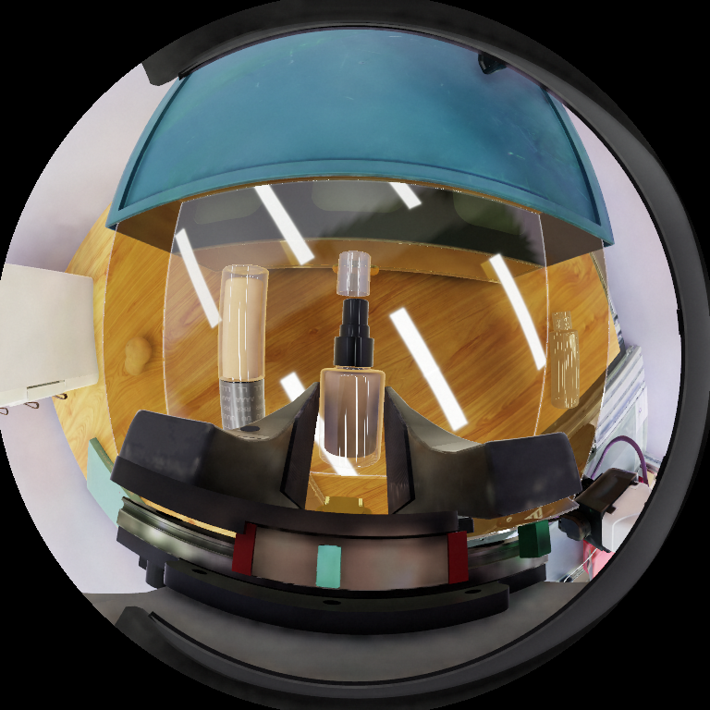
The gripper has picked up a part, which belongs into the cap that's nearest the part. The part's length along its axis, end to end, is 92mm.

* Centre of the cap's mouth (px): (353, 293)
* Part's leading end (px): (355, 300)
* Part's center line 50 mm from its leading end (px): (352, 387)
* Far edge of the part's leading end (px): (355, 303)
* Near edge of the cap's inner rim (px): (353, 291)
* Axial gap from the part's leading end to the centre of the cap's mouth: 4.4 mm
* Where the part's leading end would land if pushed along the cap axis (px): (356, 293)

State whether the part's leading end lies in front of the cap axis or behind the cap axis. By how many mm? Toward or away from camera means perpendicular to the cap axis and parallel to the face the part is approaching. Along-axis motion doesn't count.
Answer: Can't tell exactly from this view: probably between 13.0 mm in front and 2.0 mm behind. I'd look again from closer, or from another side.
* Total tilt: 4°
